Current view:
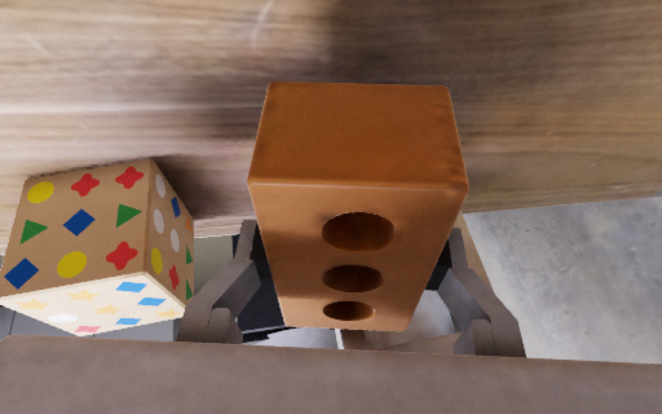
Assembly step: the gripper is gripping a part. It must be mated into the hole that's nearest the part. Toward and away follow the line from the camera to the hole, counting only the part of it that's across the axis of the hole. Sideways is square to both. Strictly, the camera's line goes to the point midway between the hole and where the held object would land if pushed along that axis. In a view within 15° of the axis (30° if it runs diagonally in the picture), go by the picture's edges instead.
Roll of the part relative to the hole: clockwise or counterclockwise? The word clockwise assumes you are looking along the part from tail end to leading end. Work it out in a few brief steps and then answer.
Across its leading end, its midline runs from [289, 286] to [403, 291]
Matched to the hole, that would run from [289, 298] to [401, 279]
So it's rolled about 13° clockwise
Answer: Clockwise
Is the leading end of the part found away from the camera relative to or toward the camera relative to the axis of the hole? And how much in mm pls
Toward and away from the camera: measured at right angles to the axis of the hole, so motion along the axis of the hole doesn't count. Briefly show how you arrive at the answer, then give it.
Leading end at [346, 288], hole at [413, 296]
Gap along the axis ≈ 13.9 mm
Pushed straight in, it lands at [345, 298]
Its miss has a component of 25.3 px toward the camera
Scale that way ≈ 1.94 px/mm
Offset = 25.3 / 1.94 = 13.0 mm
Answer: Toward, 13.0 mm
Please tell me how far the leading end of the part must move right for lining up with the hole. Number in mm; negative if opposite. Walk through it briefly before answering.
Leading end at [346, 288], hole at [413, 296]
Gap along the axis ≈ 13.9 mm
Pushed straight in, it lands at [345, 298]
Its miss has a component of 64.3 px left
Scale that way ≈ 2.06 px/mm
Offset = 64.3 / 2.06 = 31.2 mm
Answer: 31.2
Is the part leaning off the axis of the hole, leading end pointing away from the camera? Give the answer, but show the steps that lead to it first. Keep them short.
If it were straight, the part would be seen about 20° from end-on
It's seen about 25° from end-on
Its tail end leans 25 - 20 = 5° away from the camera, so its leading end points toward the camera
Answer: No
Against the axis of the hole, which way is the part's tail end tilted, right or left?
Left
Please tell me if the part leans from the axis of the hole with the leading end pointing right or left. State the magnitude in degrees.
Right, 2°
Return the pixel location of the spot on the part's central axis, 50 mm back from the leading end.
[350, 230]
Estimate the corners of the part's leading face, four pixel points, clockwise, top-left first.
[293, 250], [400, 254], [406, 332], [284, 327]
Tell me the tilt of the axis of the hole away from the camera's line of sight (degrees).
22°
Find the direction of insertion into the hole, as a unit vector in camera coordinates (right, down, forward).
[0.00, 0.52, 0.85]
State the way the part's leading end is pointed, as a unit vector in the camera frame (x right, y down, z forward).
[0.00, 0.59, 0.81]
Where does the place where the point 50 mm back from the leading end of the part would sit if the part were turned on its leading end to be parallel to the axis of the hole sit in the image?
[350, 240]
